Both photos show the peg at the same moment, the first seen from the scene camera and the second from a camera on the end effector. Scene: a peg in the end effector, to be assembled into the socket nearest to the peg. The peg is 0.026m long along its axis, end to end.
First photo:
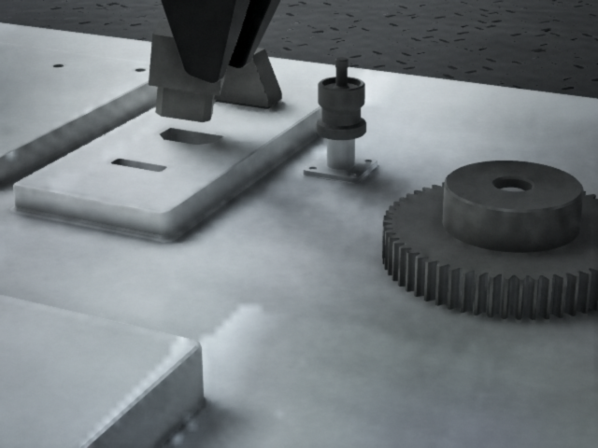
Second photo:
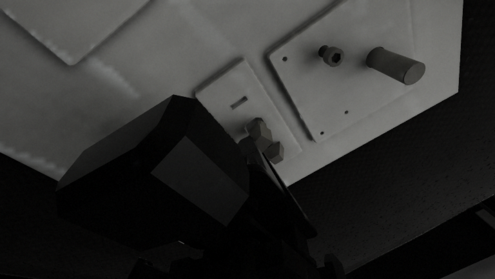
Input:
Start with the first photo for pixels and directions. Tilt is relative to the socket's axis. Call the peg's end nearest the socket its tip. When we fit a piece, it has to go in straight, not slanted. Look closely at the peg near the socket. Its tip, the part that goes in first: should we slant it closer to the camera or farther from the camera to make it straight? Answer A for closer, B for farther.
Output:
A

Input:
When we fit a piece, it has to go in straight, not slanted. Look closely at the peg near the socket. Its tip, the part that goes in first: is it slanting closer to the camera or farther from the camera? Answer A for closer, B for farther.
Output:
B

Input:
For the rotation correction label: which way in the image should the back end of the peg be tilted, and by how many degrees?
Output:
Left, 7°

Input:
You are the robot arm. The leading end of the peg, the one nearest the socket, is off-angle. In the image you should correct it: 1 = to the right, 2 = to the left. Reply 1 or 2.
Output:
1

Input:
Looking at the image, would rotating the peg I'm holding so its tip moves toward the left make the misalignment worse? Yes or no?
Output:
Yes

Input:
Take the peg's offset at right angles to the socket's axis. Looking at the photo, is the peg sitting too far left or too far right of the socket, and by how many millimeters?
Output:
Too far left, 1.2 mm
